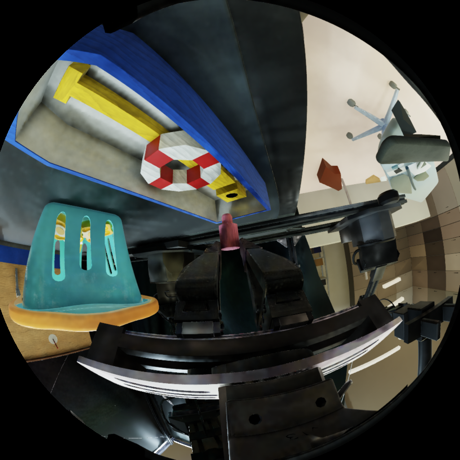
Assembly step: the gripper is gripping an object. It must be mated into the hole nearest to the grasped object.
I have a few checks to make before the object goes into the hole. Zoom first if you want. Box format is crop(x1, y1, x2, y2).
crop(190, 160, 290, 260)
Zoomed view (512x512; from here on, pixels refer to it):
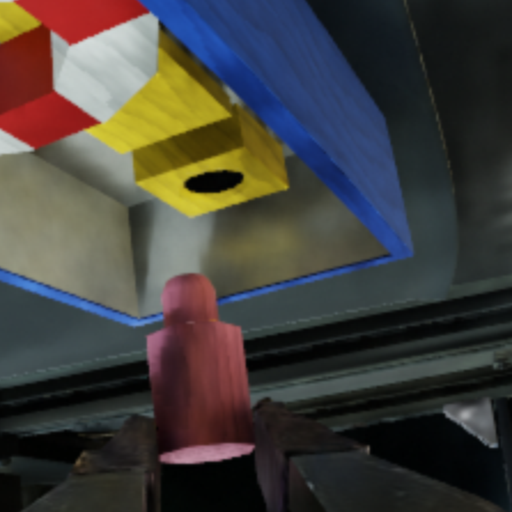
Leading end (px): (186, 280)
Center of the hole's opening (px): (214, 185)
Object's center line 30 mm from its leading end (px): (204, 437)
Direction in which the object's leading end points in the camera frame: [-0.11, -0.96, 0.27]
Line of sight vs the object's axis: 69 degrees
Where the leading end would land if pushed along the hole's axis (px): (176, 202)
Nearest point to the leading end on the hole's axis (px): (225, 266)
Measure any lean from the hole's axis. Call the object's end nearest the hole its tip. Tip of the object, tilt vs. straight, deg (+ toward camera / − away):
-3°
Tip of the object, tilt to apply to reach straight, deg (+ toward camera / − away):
3°
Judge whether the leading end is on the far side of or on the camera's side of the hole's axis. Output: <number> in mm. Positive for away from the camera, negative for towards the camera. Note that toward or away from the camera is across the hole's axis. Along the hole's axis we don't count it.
5
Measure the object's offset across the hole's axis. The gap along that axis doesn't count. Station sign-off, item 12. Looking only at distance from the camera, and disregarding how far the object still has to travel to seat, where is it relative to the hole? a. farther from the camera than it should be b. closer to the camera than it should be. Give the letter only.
a
